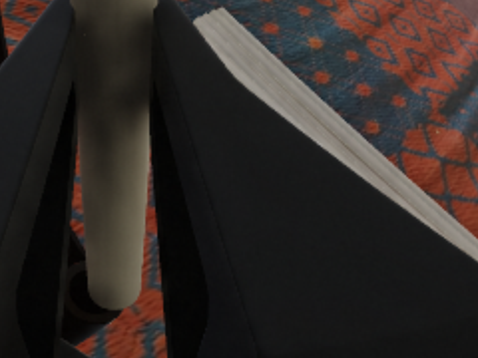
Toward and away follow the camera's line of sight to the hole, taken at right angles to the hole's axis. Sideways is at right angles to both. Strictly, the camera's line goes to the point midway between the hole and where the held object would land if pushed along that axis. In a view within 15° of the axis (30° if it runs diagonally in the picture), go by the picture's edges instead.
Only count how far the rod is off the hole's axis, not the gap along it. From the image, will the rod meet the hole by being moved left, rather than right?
Yes
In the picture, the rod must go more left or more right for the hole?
More left
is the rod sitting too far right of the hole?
yes
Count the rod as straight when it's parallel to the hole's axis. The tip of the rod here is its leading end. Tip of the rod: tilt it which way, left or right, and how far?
18° to the left
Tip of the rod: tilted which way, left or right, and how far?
18° to the right
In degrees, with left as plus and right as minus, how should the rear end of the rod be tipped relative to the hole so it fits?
-18°
